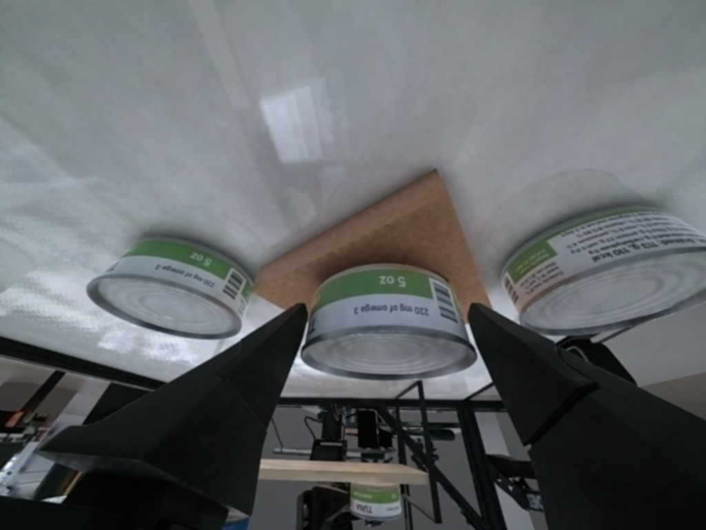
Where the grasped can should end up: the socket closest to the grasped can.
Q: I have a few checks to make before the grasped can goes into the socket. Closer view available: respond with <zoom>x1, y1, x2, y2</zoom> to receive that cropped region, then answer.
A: <zoom>220, 190, 480, 450</zoom>
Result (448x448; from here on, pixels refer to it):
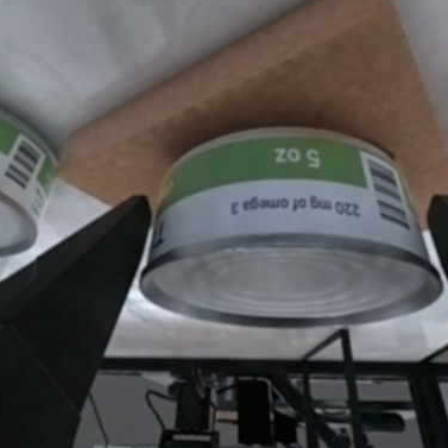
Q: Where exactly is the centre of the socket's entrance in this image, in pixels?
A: [292, 196]
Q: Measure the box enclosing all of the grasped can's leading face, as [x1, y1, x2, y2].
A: [165, 123, 399, 239]
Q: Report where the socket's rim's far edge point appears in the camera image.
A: [294, 239]
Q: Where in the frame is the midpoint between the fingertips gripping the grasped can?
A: [279, 203]
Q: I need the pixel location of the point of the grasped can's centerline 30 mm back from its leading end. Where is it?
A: [282, 282]
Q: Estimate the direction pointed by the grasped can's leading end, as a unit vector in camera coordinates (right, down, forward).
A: [0.04, -0.78, 0.63]
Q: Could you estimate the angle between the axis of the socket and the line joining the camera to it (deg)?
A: 60 degrees
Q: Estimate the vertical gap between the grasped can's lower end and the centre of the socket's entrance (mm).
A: 8.2 mm
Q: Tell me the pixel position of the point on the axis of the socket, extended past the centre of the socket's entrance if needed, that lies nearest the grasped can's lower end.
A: [294, 214]
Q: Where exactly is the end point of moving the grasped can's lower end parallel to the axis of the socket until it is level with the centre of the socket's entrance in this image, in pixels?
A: [277, 176]
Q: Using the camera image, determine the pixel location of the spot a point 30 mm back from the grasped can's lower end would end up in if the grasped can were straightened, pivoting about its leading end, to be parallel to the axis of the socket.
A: [284, 282]
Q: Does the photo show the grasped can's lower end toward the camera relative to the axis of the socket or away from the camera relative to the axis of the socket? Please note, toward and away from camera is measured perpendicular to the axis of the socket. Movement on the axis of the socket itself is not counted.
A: Toward
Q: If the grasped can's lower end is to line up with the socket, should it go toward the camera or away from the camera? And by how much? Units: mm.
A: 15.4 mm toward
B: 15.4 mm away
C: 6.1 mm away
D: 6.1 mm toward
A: B
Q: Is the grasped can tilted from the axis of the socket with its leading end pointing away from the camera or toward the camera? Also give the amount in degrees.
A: Toward, 2 degrees
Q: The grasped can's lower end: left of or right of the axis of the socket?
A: Left
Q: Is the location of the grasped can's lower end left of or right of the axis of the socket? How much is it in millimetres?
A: Left, 5.2 mm
